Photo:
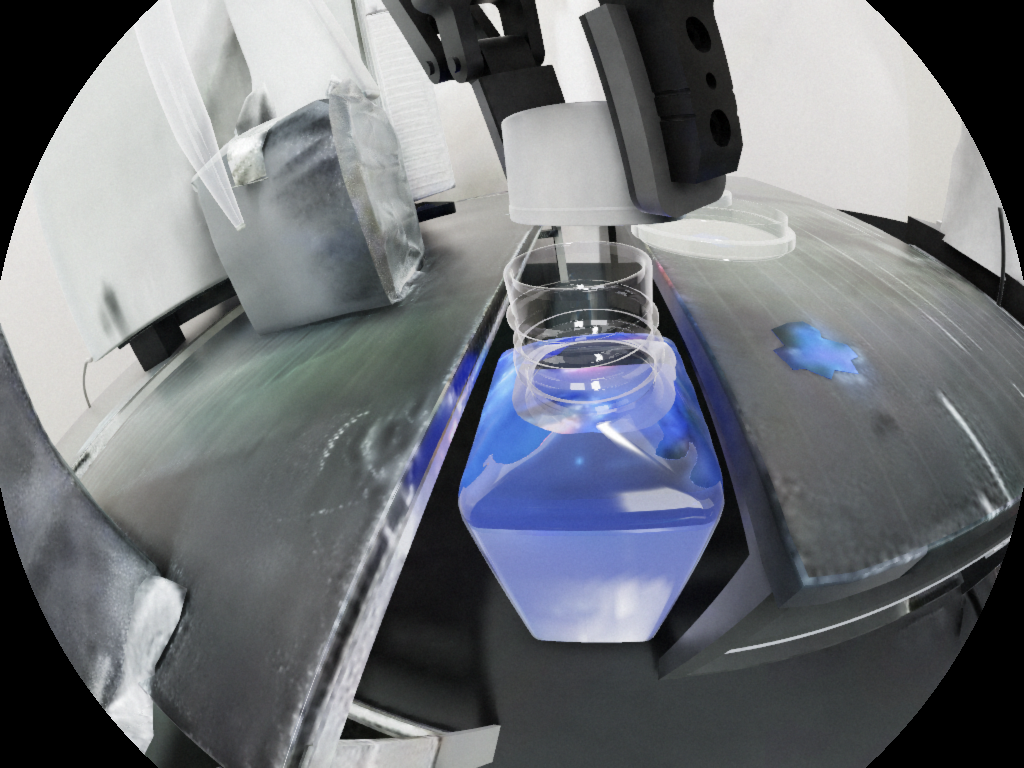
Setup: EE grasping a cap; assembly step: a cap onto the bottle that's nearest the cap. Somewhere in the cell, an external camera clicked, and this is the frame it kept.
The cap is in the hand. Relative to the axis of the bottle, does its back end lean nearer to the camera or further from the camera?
Further

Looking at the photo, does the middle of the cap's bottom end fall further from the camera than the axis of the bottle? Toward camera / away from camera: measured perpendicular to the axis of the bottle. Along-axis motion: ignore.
Yes

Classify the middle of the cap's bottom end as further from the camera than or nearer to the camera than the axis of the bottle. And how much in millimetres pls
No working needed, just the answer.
8.1 mm further

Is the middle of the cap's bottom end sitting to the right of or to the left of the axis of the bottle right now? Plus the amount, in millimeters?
6.1 mm right

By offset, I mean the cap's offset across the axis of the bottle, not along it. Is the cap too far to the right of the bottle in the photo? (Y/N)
Y

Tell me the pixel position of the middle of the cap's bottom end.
(598, 212)

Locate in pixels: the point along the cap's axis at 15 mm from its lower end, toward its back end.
(593, 149)

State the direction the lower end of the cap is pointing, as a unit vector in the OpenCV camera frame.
[0.12, 0.82, 0.55]

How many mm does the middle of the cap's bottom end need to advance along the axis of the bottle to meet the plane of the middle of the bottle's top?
8.8 mm

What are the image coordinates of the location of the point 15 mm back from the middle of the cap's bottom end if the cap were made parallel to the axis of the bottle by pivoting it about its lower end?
(589, 149)

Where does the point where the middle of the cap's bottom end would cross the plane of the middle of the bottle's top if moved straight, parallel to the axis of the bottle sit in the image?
(602, 247)
